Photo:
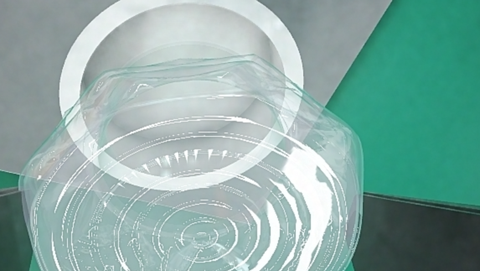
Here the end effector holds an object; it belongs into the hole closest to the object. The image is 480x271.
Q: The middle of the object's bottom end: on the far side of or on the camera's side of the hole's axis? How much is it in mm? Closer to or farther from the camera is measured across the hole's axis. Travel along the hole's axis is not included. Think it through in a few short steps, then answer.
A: Leading end at [189, 120], hole at [185, 99]
Gap along the axis ≈ 3.2 mm
Pushed straight in, it lands at [188, 113]
Its miss has a component of 14.3 px away from the camera
Scale that way ≈ 3.44 px/mm
Offset = 14.3 / 3.44 = 4.2 mm
=> far side, 4.2 mm
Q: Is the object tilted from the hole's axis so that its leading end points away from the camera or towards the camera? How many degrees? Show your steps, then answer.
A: If it were straight, the object would be seen about 36° from end-on
It's seen about 32° from end-on
Its back end leans 36 - 32 = 4° towards the camera, so its leading end points away from the camera
=> away, 4°
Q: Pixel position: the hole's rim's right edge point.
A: [285, 77]
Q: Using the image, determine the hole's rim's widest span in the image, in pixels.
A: 207 px
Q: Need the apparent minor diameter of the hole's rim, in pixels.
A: 173 px
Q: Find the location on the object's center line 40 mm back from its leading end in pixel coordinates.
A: [201, 233]
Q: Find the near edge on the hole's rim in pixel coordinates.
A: [164, 5]
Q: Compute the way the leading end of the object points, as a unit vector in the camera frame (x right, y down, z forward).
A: [-0.12, -0.56, 0.82]
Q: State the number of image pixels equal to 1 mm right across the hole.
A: 4.2
